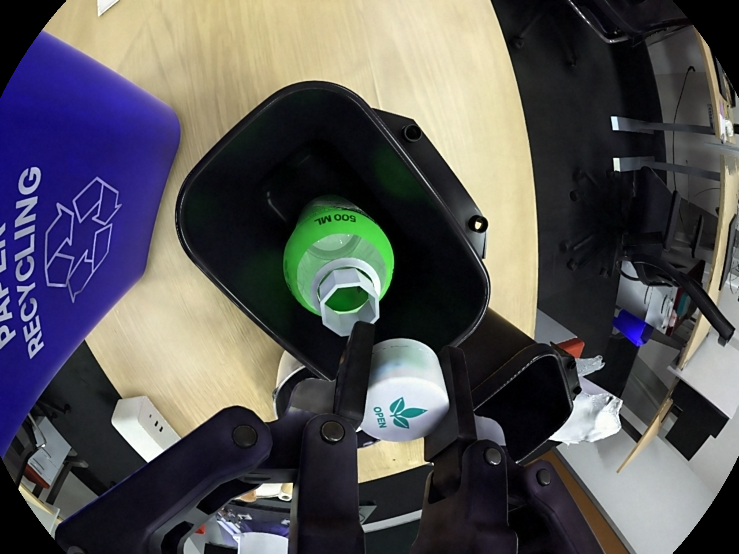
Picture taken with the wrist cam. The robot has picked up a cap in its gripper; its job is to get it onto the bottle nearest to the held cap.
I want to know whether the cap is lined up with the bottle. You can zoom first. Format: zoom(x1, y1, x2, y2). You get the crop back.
zoom(280, 230, 500, 450)
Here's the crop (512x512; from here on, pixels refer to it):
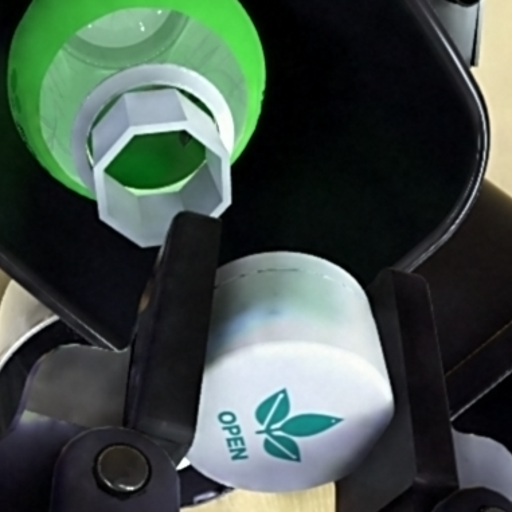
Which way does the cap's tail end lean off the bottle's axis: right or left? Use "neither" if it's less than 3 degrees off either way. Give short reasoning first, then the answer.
Leading end at (275, 330)
20 mm back along its center line: (282, 425)
If it were straight, that would be at (314, 422)
The difference has a component of 30.7 px left
At about 7.75 px/mm, that's 30.7 / 7.75 = 4.0 mm
Its tail end leans asin(4.0 / 20) = 12° that way, so its leading end points right
=> left
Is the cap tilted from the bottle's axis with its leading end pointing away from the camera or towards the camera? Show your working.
If it were straight, the cap would be seen about 42° from end-on
It's seen about 39° from end-on
Its tail end leans 42 - 39 = 3° towards the camera, so its leading end points away from the camera
=> away
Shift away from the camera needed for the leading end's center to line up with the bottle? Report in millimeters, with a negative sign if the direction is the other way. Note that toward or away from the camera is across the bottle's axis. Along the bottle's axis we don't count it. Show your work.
Leading end at (275, 330), bottle at (164, 186)
Gap along the axis ≈ 22.5 mm
Pushed straight on, it lands at (243, 254)
Its miss has a component of 90.1 px away from the camera
Scale that way ≈ 4.89 px/mm
Offset = 90.1 / 4.89 = 18.4 mm
=> -18.4
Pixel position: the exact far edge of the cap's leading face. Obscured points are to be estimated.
(295, 395)
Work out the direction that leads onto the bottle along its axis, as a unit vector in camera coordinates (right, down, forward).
[-0.18, -0.34, 0.93]
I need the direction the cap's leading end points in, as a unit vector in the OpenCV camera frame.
[0.03, -0.34, 0.94]
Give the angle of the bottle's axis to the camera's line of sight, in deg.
27 degrees
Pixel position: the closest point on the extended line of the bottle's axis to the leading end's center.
(183, 258)
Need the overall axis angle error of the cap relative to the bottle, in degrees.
12 degrees
